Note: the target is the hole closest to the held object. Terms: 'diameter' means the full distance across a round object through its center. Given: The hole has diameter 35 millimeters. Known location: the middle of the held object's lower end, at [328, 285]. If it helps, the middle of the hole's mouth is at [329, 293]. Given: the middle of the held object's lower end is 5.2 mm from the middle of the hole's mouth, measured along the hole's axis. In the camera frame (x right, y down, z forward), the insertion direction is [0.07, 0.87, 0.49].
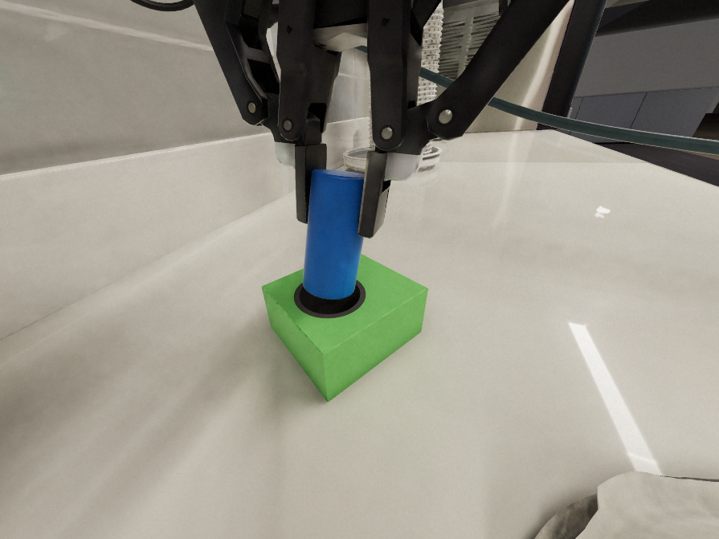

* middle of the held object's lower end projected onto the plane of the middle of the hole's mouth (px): [328, 293]
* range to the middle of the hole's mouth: 14.7 cm

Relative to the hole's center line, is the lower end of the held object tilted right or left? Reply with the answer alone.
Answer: left

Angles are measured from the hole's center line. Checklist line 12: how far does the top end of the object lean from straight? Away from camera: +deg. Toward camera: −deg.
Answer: 6°

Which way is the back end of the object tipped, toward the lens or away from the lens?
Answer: Away from the lens
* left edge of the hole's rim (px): [299, 295]
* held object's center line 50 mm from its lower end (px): [340, 196]

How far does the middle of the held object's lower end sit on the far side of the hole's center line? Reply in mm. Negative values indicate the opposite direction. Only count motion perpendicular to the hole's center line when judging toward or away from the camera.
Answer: 0
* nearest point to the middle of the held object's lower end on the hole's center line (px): [328, 285]
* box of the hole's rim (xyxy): [299, 276, 360, 314]
